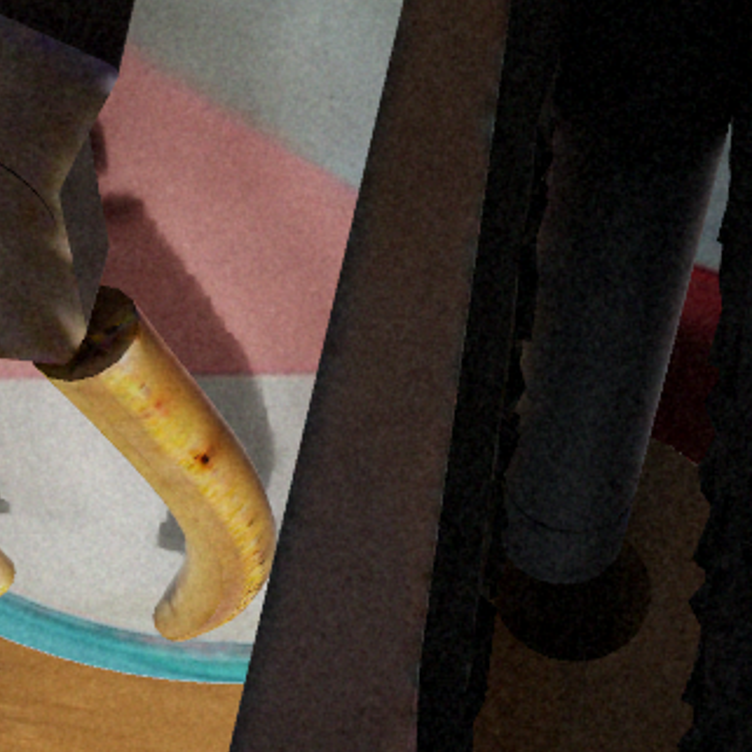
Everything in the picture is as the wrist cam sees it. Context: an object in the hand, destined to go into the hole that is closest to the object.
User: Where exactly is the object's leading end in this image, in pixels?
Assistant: (560, 531)
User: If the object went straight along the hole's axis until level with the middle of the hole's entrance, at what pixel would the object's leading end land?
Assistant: (550, 567)
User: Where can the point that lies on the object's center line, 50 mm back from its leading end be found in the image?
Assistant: (631, 160)
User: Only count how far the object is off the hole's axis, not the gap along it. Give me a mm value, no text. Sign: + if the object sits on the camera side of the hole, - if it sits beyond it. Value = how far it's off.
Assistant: -1
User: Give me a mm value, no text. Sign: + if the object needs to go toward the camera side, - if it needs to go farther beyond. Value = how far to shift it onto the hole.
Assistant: 1
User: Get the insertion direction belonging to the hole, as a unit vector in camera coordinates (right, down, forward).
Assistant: [-0.20, 0.45, 0.87]
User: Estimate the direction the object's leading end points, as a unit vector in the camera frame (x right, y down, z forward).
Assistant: [-0.17, 0.49, 0.85]
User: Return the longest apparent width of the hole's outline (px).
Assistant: 159 px
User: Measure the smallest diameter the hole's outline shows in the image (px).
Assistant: 142 px
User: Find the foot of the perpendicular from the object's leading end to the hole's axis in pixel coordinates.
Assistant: (582, 552)
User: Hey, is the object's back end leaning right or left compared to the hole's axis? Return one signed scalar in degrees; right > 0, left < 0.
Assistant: -2.1
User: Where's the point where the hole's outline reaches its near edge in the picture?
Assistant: (552, 658)
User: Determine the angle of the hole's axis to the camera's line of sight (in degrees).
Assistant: 26.1 degrees
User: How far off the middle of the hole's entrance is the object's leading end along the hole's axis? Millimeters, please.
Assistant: 8 mm
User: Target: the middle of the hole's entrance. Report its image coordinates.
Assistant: (572, 587)
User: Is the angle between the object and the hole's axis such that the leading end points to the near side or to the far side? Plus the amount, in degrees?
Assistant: near side, 2.1 degrees
